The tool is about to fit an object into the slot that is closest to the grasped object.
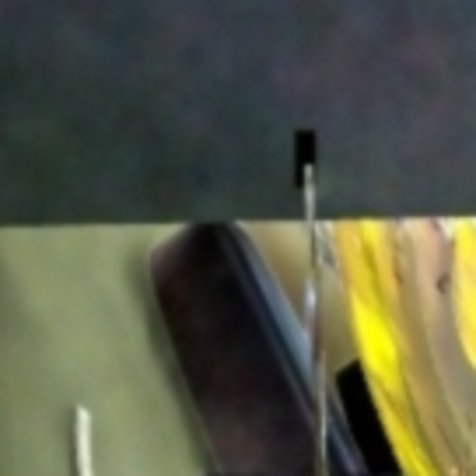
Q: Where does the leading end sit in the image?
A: (309, 183)

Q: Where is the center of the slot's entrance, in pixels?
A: (305, 159)

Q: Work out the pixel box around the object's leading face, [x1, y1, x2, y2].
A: [305, 164, 312, 203]

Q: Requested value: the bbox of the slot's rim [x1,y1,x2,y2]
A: [295, 131, 315, 186]

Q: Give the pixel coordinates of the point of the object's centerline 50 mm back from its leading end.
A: (314, 369)

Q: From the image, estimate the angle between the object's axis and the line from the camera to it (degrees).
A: 28 degrees

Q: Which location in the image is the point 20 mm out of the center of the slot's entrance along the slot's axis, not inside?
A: (306, 212)

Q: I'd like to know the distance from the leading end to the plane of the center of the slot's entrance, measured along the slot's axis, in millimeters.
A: 0.9 mm

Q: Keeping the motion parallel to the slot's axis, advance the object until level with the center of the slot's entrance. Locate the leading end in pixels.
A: (309, 181)

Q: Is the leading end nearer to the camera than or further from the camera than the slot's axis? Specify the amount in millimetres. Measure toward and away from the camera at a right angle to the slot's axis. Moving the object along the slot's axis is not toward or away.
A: further, 3.9 mm

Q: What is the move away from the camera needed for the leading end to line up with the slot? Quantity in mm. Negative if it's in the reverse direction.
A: -3.9

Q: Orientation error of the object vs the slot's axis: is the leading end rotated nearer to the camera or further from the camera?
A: nearer

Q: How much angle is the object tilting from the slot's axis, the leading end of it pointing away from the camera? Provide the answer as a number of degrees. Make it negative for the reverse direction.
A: -4

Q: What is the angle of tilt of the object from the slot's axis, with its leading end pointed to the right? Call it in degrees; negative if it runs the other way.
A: 0
